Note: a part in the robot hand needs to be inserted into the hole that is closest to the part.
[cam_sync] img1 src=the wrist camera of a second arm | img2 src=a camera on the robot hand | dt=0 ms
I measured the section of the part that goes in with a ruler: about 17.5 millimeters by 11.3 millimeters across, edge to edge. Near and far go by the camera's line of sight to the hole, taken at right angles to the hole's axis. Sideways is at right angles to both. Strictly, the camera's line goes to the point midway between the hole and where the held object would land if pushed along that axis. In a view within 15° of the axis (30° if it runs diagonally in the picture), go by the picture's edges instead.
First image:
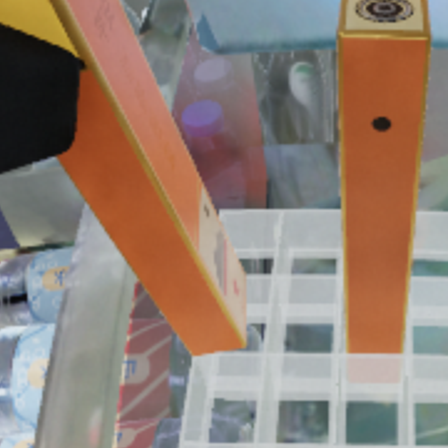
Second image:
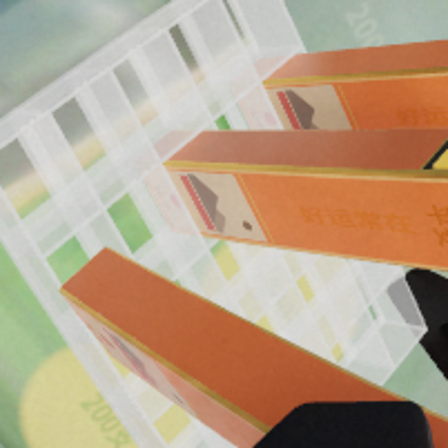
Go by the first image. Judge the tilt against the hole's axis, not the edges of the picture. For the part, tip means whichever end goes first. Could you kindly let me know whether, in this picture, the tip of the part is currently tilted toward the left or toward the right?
The tip is tilted toward the right.
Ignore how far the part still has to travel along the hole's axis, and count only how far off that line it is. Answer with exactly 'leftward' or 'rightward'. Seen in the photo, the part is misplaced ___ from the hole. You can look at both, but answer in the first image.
leftward
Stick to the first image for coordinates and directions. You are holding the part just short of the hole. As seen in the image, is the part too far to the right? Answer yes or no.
No
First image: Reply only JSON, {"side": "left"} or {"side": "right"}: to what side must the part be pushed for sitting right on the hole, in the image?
{"side": "right"}
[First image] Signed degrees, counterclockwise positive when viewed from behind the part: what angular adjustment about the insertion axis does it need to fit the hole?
-7
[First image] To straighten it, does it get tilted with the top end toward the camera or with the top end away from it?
Top away
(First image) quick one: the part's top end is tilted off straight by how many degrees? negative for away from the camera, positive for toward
+2°
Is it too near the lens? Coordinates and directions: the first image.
Yes
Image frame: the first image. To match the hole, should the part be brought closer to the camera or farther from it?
Farther
